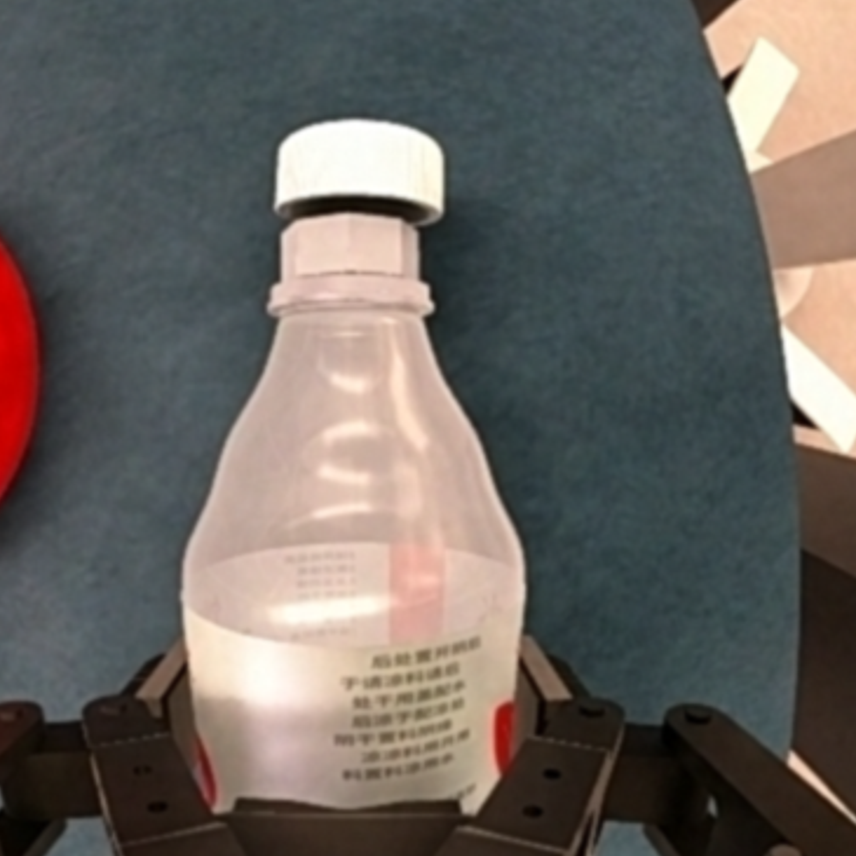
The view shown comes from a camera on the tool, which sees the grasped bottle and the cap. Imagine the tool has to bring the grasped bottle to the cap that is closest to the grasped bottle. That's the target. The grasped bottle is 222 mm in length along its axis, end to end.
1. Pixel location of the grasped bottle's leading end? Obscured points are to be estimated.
[349, 231]
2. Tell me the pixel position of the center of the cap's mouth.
[358, 212]
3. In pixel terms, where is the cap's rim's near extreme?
[359, 195]
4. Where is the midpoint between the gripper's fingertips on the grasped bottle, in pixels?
[356, 676]
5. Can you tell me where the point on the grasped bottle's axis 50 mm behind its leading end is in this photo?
[351, 485]
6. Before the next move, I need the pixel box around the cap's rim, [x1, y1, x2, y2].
[285, 195, 431, 226]
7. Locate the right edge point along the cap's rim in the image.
[431, 216]
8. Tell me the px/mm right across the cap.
5.2
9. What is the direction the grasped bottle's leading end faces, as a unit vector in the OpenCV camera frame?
[-0.01, -0.99, -0.17]
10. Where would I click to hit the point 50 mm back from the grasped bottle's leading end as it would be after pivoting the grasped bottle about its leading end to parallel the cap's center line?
[342, 482]
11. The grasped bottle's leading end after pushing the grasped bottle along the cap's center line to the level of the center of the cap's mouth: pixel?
[350, 215]
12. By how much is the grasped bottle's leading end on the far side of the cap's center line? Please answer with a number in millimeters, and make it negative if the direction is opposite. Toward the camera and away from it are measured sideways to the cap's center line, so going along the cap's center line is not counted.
+2.7
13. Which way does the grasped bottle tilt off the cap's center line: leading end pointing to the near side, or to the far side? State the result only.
far side
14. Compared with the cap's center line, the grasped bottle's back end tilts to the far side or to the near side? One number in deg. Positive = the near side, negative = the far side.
+4
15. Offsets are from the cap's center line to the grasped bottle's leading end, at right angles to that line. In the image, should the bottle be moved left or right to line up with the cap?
Right
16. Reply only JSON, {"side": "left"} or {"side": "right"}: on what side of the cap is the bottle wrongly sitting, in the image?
{"side": "left"}
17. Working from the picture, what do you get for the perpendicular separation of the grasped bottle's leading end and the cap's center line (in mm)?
3.1 mm
